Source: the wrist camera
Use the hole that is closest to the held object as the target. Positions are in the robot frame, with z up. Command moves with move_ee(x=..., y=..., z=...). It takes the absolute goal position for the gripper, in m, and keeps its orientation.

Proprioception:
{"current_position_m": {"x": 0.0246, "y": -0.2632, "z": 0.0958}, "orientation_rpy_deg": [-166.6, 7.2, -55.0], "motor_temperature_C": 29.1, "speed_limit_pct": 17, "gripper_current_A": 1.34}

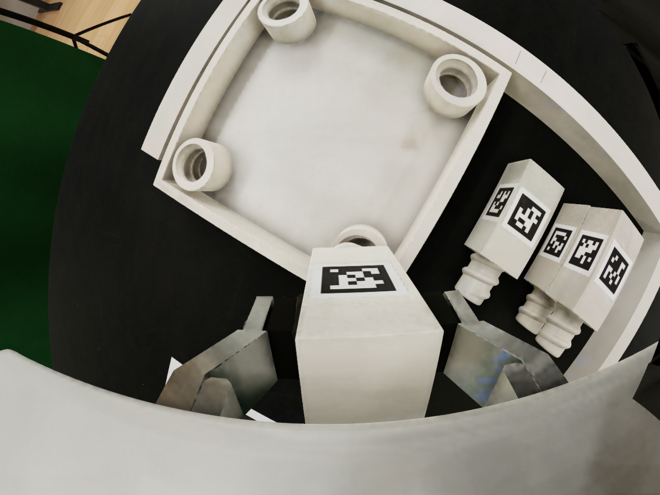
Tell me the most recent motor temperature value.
29.1 C
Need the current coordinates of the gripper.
{"x": 0.0246, "y": -0.2632, "z": 0.0958}
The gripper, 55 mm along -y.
move_ee(x=0.0246, y=-0.3182, z=0.0958)
